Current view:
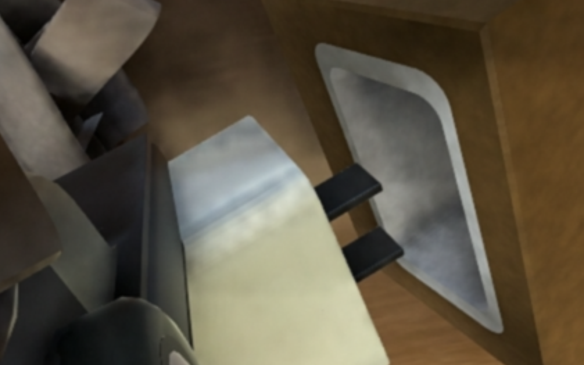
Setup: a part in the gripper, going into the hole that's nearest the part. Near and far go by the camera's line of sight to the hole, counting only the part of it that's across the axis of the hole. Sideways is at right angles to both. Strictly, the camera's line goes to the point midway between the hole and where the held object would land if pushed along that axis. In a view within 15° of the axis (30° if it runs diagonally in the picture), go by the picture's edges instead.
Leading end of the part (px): (381, 208)
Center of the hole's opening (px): (409, 193)
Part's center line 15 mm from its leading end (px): (286, 265)
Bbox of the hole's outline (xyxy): [324, 63, 492, 319]
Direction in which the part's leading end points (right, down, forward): [0.86, -0.51, 0.04]
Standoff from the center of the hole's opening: 5.5 mm
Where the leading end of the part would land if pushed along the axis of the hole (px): (412, 186)
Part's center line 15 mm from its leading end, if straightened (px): (294, 274)

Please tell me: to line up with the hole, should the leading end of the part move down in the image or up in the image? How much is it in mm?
0.5 mm down

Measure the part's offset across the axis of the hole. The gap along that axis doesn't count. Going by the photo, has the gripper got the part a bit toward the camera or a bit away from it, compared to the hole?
A bit toward the camera, 2.3 mm.

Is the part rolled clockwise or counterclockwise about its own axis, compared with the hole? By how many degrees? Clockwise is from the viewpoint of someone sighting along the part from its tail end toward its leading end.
3 deg clockwise

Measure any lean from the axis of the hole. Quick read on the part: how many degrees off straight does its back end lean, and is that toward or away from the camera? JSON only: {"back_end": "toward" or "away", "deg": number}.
{"back_end": "away", "deg": 6}

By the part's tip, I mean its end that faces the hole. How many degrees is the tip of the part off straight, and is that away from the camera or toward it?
6°, toward the camera

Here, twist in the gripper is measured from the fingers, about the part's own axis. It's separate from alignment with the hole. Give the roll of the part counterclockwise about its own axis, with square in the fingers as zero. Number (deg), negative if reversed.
-8

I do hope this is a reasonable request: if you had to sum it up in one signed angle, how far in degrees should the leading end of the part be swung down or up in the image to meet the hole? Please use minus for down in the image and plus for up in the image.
+6°

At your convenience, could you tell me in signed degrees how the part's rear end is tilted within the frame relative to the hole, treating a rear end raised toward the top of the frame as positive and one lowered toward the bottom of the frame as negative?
+6°
